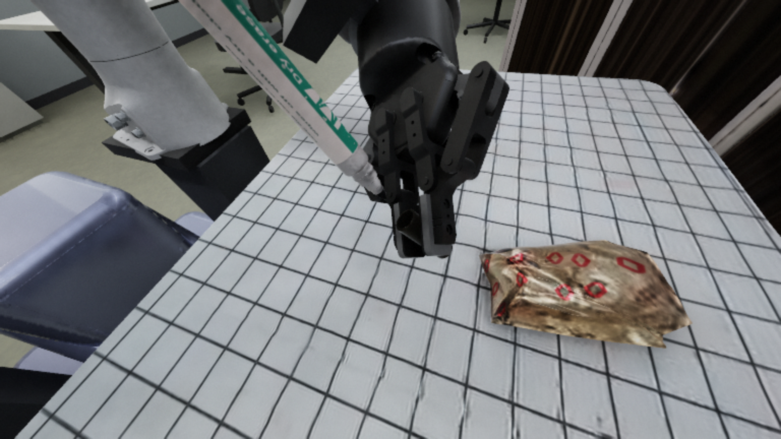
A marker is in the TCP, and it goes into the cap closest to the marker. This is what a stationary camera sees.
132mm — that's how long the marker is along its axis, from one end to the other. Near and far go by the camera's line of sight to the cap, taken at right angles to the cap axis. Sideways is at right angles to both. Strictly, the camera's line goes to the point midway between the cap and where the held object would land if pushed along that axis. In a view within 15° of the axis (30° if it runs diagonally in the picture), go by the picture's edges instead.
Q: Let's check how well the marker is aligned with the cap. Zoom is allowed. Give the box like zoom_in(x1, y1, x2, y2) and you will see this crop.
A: zoom_in(330, 160, 440, 270)
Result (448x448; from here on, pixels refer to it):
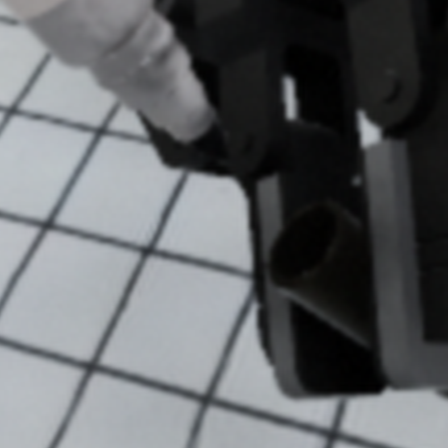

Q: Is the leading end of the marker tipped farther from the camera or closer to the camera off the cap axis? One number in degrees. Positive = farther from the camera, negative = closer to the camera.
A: 6

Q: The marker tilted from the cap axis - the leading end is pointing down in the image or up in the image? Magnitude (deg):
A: down, 8°

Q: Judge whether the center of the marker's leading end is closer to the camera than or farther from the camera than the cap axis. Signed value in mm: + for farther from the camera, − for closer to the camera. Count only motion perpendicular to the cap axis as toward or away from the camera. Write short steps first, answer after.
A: Leading end at x=226, y=159, cap at x=303, y=242
Gap along the axis ≈ 18.2 mm
Pushed straight in, it lands at x=308, y=223
Its miss has a component of 8.3 px farther from the camera
Scale that way ≈ 3.58 px/mm
Offset = 8.3 / 3.58 = 2.3 mm
=> 2.3
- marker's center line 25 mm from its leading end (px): x=120, y=40
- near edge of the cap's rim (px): x=323, y=258
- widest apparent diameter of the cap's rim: 83 px
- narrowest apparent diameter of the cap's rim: 47 px
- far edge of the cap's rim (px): x=285, y=228
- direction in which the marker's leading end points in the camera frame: [0.55, 0.58, 0.61]
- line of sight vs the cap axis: 56°
